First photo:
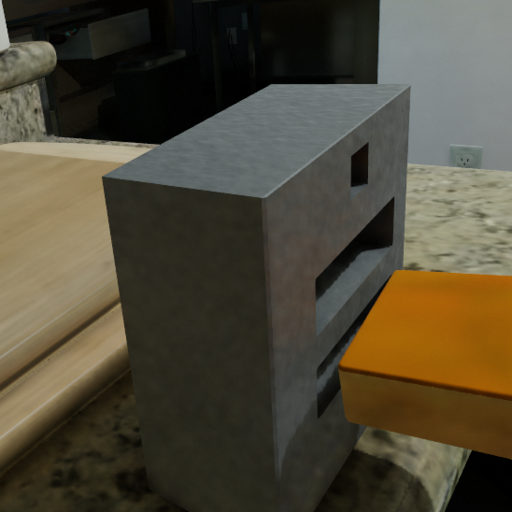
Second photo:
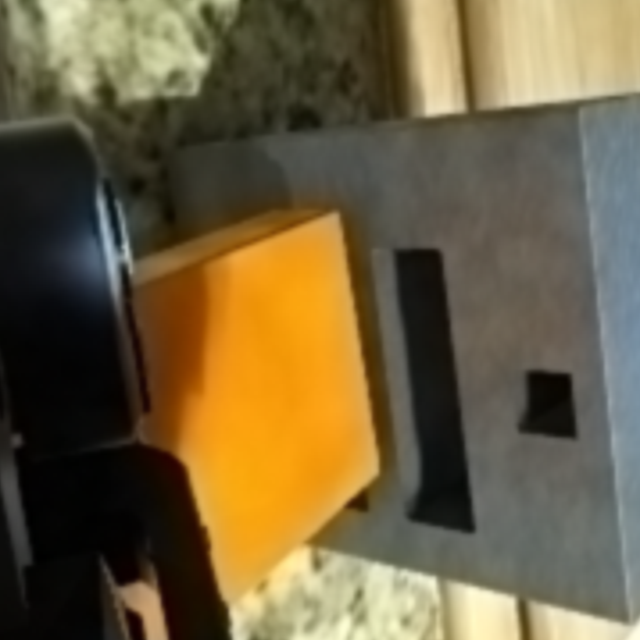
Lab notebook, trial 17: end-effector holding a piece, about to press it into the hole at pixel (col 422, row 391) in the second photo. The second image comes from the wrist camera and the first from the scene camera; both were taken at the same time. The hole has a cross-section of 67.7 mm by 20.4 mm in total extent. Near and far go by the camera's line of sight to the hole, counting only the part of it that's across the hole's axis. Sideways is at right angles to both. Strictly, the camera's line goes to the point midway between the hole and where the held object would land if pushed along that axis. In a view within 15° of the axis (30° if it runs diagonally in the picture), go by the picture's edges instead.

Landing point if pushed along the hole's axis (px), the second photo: (351, 333)
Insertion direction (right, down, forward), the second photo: [0.61, -0.18, 0.77]
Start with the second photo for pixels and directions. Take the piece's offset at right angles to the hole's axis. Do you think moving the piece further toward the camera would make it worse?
No
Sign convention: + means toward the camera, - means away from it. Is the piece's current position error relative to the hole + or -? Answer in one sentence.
The error is -.
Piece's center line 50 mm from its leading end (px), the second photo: (189, 430)
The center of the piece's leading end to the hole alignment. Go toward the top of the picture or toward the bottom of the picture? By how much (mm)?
Down, 19.6 mm
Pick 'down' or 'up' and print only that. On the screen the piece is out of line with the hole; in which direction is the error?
up
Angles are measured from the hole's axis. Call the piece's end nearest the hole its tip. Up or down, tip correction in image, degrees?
Down 7°
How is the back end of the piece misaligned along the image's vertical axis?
Tilted down
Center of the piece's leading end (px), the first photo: (370, 337)
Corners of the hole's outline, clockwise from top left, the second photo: (370, 249), (441, 249), (475, 534), (405, 520)
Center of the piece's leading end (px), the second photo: (328, 342)
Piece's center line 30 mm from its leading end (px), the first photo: (485, 352)
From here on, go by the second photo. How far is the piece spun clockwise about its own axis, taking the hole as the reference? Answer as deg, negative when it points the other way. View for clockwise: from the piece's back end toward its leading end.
+2
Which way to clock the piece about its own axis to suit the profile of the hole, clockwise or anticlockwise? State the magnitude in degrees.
Anticlockwise, 2°
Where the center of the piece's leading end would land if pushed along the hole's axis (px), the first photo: (342, 330)
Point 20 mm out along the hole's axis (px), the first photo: (427, 273)
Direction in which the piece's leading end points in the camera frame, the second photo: [0.49, -0.25, 0.83]
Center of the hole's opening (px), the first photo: (358, 260)
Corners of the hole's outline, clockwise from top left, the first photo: (394, 195), (392, 246), (316, 338), (315, 279)
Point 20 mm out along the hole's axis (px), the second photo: (369, 419)
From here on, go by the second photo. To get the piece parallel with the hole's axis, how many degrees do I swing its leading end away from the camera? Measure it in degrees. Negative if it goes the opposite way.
-5
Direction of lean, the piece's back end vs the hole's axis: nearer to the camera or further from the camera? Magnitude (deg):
Nearer, 5°
